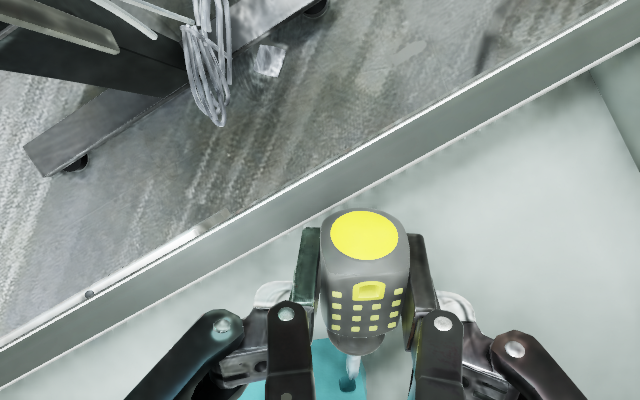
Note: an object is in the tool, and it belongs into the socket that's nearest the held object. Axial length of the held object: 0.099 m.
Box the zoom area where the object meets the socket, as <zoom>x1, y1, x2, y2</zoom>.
<zoom>300, 300, 400, 400</zoom>
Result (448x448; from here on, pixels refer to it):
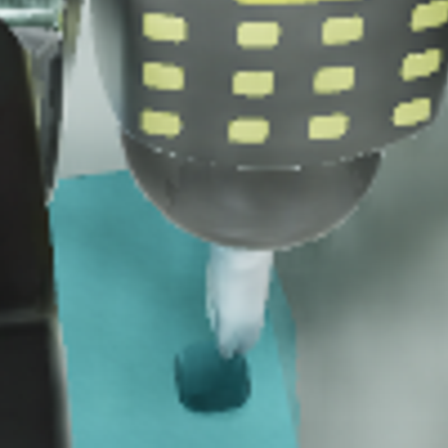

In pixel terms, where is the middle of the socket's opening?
(212, 376)

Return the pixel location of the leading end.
(232, 347)

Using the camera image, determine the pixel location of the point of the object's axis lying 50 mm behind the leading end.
(255, 75)

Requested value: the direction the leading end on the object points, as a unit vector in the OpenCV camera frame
[0.00, 0.73, 0.68]

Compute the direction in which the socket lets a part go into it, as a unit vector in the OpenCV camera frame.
[0.06, 0.75, 0.66]

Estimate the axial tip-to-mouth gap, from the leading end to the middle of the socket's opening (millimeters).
1.9 mm

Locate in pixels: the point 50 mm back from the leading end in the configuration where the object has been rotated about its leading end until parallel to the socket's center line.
(225, 66)

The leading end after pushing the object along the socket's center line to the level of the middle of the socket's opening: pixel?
(232, 356)

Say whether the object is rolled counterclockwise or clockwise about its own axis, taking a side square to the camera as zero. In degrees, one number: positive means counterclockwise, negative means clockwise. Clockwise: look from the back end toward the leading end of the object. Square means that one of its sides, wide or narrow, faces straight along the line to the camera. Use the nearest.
21

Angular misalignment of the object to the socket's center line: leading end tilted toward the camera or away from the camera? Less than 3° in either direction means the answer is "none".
none

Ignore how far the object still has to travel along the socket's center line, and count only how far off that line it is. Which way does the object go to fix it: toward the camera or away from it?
Toward the camera, 2.1 mm.

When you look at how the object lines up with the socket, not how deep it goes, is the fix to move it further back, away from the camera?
No
